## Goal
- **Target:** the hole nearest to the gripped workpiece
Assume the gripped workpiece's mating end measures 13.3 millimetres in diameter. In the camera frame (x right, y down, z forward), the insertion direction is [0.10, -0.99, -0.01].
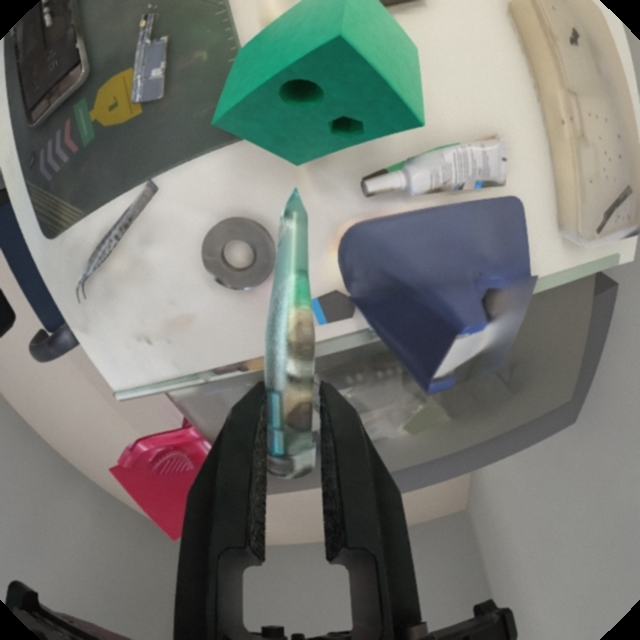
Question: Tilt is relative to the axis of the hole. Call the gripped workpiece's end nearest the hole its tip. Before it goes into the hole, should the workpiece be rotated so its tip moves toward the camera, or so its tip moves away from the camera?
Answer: It should be rotated so its tip moves away from the camera.
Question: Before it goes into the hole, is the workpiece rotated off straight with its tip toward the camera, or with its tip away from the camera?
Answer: It's rotated with its tip toward the camera.
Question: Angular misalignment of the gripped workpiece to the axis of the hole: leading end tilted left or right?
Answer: Left
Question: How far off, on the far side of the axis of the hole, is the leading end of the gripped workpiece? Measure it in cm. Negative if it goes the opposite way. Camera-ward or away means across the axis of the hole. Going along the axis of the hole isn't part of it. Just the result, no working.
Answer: 0.52
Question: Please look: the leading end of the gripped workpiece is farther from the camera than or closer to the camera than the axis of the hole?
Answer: Farther
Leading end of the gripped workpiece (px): (295, 186)
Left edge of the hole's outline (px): (278, 91)
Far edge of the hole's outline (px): (299, 107)
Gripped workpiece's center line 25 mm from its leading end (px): (291, 268)
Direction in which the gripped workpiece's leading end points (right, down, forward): [0.04, -0.99, -0.12]
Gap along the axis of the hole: 3.28 cm
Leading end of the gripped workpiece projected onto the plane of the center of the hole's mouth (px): (308, 105)
